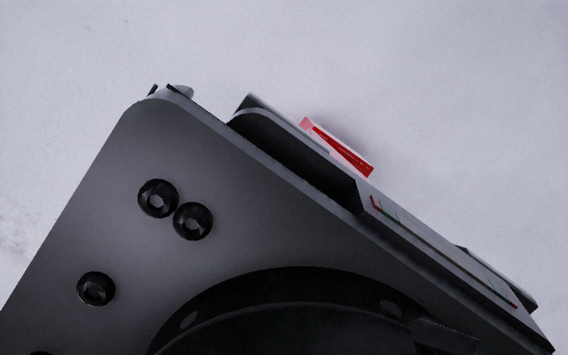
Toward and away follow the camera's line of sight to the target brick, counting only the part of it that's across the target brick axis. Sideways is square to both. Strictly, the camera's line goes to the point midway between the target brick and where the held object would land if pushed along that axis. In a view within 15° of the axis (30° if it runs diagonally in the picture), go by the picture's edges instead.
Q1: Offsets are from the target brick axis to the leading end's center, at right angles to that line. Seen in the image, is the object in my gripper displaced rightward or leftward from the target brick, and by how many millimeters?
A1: Leftward, 4.2 mm
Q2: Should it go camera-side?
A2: No.
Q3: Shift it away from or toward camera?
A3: Away
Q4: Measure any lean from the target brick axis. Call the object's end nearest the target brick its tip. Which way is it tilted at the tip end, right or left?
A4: right
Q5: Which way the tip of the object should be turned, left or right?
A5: It should be turned to the left.
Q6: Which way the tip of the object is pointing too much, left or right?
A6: It points too much to the right.
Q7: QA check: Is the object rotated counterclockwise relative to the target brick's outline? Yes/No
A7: No
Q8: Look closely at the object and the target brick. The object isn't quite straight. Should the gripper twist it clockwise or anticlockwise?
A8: anticlockwise
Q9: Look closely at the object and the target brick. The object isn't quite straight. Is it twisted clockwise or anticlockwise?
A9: clockwise
